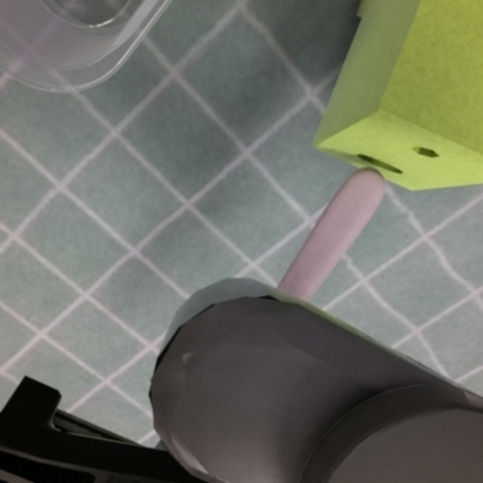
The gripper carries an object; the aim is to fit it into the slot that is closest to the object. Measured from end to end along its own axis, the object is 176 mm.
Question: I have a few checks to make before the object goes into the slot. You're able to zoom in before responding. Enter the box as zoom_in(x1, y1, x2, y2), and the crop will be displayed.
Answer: zoom_in(273, 110, 483, 320)
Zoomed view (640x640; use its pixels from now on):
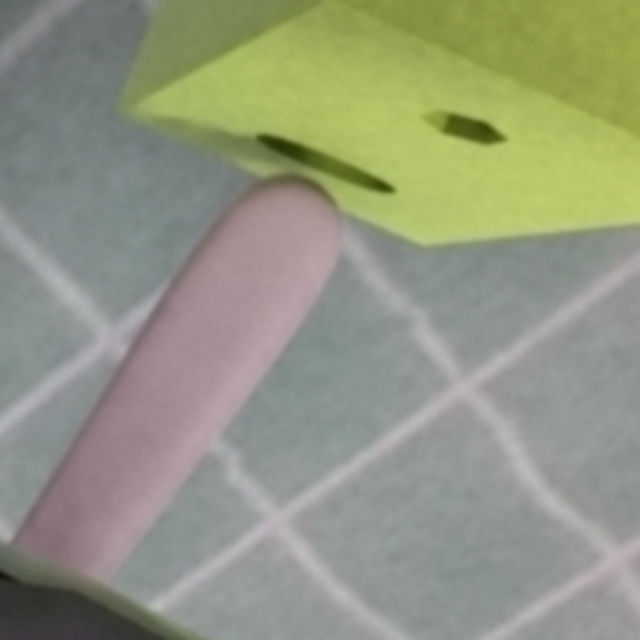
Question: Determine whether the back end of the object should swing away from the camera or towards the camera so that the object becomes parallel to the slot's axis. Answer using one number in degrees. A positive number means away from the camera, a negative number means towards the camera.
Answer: -15
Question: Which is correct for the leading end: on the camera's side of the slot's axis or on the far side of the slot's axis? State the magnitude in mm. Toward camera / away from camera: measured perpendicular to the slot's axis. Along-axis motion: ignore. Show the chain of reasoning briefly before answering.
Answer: Leading end at x=317, y=182, slot at x=325, y=164
Gap along the axis ≈ 2.4 mm
Pushed straight in, it lands at x=325, y=163
Its miss has a component of 0.5 px towards the camera
Scale that way ≈ 2.03 px/mm
Offset = 0.5 / 2.03 = 0.2 mm
Answer: camera's side, 0.2 mm
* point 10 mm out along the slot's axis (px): x=294, y=241
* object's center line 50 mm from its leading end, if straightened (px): x=162, y=570
